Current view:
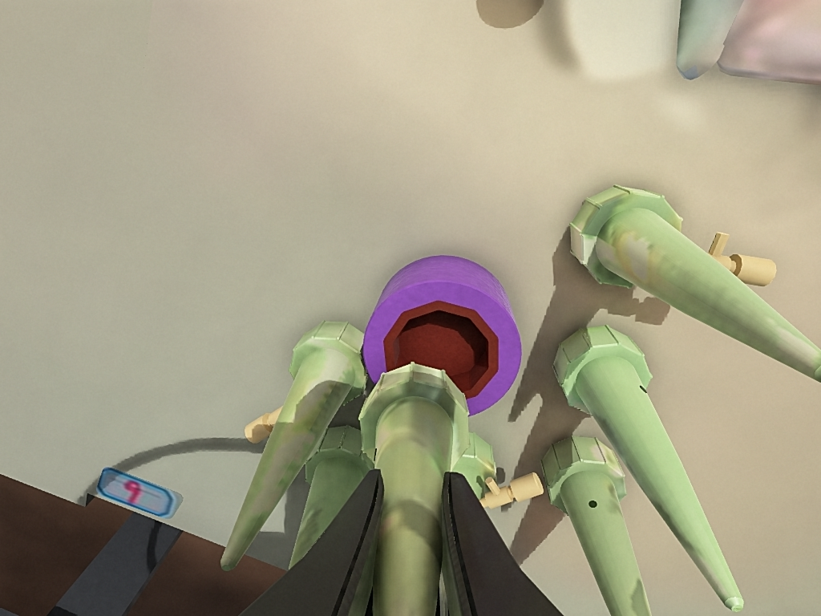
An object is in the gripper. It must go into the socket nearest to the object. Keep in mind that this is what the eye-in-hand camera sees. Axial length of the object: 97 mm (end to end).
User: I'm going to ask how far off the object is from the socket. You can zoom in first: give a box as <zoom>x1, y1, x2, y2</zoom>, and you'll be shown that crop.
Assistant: <zoom>140, 106, 650, 616</zoom>
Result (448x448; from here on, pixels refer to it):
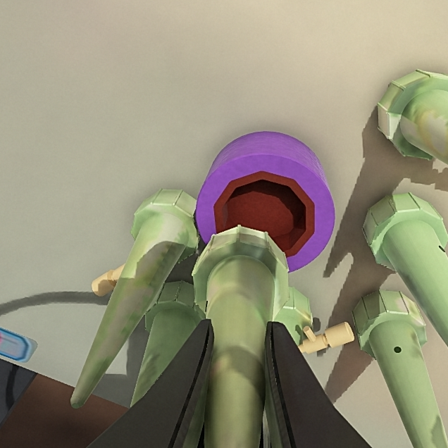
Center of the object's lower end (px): [242, 268]
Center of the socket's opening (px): [263, 219]
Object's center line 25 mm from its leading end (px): [240, 301]
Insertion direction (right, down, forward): [0.10, -0.38, 0.92]
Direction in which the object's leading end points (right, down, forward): [0.03, -0.16, 0.99]
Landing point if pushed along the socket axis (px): [245, 243]
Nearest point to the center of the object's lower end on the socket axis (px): [262, 242]
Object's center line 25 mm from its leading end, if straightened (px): [234, 318]

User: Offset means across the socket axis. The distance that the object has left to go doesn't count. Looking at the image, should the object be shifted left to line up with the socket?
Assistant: No

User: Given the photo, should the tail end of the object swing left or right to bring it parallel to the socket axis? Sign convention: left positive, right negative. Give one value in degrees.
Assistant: +3

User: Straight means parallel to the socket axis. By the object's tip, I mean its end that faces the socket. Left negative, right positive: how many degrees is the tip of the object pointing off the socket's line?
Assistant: -3°

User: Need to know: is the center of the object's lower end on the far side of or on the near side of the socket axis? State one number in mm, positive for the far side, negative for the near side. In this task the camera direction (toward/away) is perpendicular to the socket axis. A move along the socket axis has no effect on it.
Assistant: +11.6

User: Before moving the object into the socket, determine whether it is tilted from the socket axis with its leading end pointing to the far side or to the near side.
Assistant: Far side

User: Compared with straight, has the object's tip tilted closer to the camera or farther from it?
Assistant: Farther from the camera.
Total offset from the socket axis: 13.1 mm
